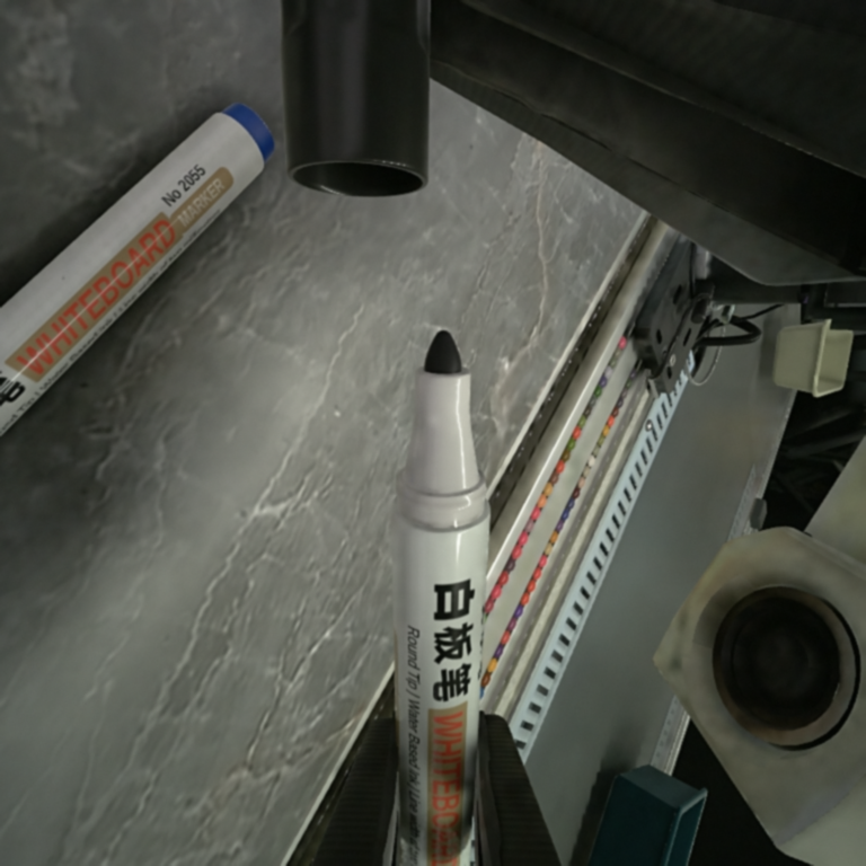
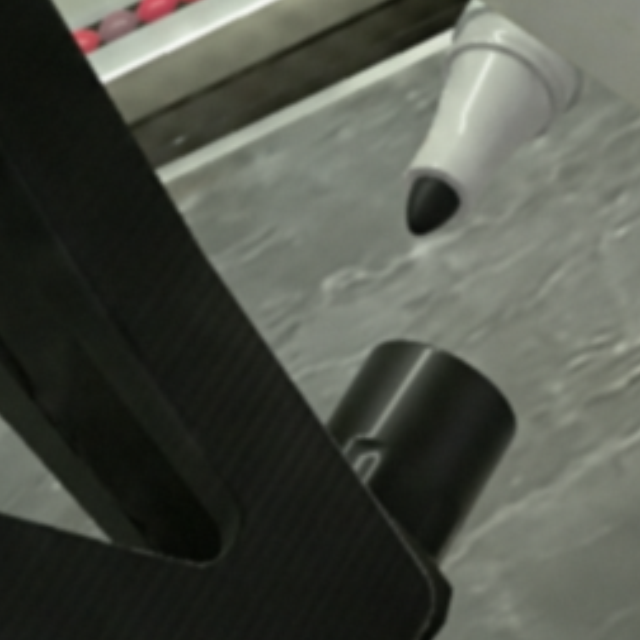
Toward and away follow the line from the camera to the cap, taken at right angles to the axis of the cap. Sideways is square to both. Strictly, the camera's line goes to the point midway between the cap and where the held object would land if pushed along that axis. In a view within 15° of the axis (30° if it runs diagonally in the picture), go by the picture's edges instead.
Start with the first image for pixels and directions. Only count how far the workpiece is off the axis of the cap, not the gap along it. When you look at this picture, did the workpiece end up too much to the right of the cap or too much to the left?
right
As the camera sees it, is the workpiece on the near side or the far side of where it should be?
the far side
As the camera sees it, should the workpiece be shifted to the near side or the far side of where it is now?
the near side
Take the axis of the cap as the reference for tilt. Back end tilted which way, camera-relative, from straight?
Away from the camera.
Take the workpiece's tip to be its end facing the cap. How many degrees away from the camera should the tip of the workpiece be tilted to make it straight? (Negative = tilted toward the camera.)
6°
